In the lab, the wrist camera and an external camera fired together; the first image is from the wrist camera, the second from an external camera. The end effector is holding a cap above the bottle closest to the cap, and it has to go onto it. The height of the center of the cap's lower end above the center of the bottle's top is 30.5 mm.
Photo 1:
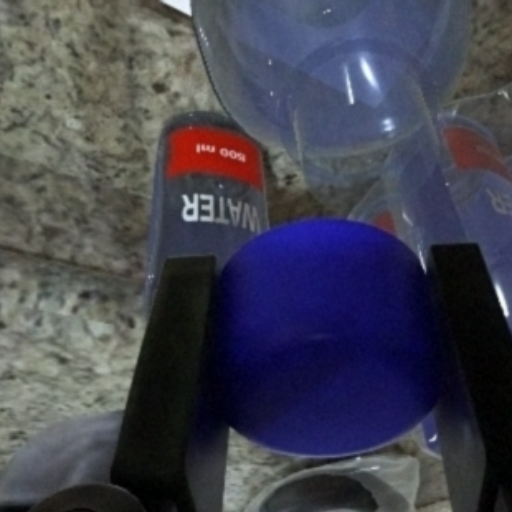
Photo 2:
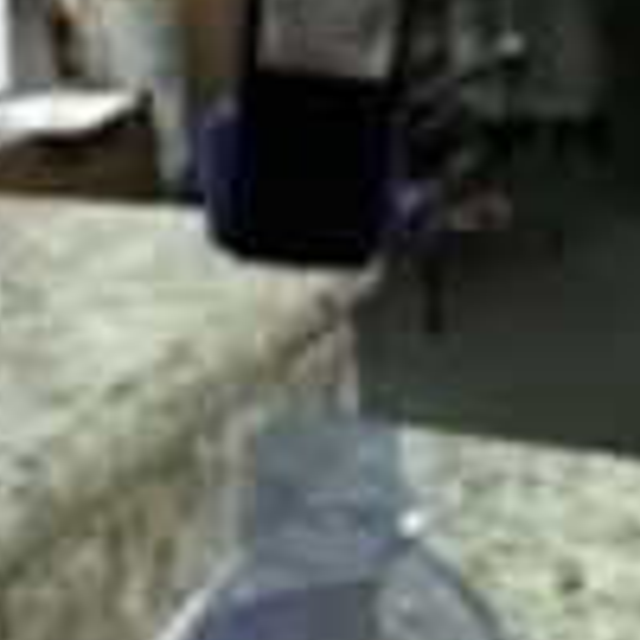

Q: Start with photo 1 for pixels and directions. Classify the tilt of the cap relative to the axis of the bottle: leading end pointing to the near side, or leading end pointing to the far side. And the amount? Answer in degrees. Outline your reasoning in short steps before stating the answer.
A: Leading end at (323, 296)
20 mm back along its center line: (329, 412)
If it were straight, that would be at (341, 414)
The difference has a component of 3.7 px to the near side
At about 3.92 px/mm, that's 3.7 / 3.92 = 0.9 mm
Its back end leans asin(0.9 / 20) = 3° that way, so its leading end points to the far side
Final answer: Far side, 3°
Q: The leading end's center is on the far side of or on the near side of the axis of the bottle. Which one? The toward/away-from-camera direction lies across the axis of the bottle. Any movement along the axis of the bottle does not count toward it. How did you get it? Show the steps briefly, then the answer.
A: Photo 1: leading end at (323, 296), bottle at (369, 161)
Photo 2: leading end at (305, 233), bottle at (321, 441)
Let g be the gap along the axis, d the offset away from photo 1's camera, and s the offset to the right in photo 1
s ≈ -11.9 mm
In photo 1 it looks 17.0 mm out along the axis: 0.63 g + 0.77 d + 0.06 s = 17.0
In photo 2 it looks 32.7 mm out along the axis: 0.9 g - 0.07 d - 0.42 s = 32.7
Solving: g = 30.6 mm, d = -2.0 mm
Final answer: Near side
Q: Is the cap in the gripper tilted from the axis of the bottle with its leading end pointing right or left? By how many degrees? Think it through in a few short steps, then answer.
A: Leading end at (323, 296)
20 mm back along its center line: (329, 412)
If it were straight, that would be at (341, 414)
The difference has a component of 10.7 px left
At about 7.79 px/mm, that's 10.7 / 7.79 = 1.4 mm
Its back end leans asin(1.4 / 20) = 4° that way, so its leading end points right
Final answer: Right, 4°
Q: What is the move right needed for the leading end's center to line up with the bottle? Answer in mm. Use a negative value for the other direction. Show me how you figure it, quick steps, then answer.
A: Leading end at (323, 296), bottle at (369, 161)
Gap along the axis ≈ 30.5 mm
Pushed straight on, it lands at (303, 167)
Its miss has a component of 66.2 px left
Scale that way ≈ 5.55 px/mm
Offset = 66.2 / 5.55 = 11.9 mm
Final answer: 11.9
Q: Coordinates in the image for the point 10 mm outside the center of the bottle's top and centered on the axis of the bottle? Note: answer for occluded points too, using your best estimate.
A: (379, 198)
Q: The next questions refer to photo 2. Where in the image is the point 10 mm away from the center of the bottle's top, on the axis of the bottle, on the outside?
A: (316, 384)
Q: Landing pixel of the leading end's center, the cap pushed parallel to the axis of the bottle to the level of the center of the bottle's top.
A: (319, 410)
